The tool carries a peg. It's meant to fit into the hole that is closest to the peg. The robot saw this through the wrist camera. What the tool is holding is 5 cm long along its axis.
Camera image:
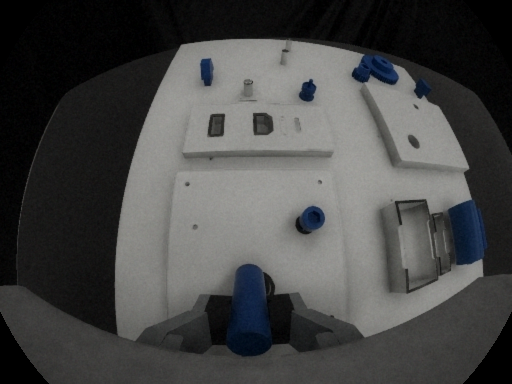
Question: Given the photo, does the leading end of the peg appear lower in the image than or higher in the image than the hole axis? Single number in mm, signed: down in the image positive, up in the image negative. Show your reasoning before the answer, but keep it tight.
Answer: Leading end at (249, 275), hole at (256, 288)
Gap along the axis ≈ 4.1 mm
Pushed straight in, it lands at (249, 275)
Its miss has a component of 13.6 px up in the image
Scale that way ≈ 1.66 px/mm
Offset = 13.6 / 1.66 = 8.2 mm
Answer: -8.2
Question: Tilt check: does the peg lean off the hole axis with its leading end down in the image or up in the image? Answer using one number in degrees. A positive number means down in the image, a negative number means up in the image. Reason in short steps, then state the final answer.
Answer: Leading end at (249, 275)
30 mm back along its center line: (249, 310)
If it were straight, that would be at (248, 279)
The difference has a component of 32.4 px down in the image
At about 2.27 px/mm, that's 32.4 / 2.27 = 14.3 mm
Its back end leans asin(14.3 / 30) = 28° that way, so its leading end points up in the image
Answer: -28
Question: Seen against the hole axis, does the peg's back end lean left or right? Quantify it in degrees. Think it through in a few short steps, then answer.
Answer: Leading end at (249, 275)
30 mm back along its center line: (249, 310)
If it were straight, that would be at (248, 279)
The difference has a component of 0.6 px right
At about 2.4 px/mm, that's 0.6 / 2.4 = 0.2 mm
Its back end leans asin(0.2 / 30) = 0° that way
Answer: 0 degrees
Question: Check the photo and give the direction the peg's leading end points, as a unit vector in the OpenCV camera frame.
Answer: [-0.03, -0.12, 0.99]
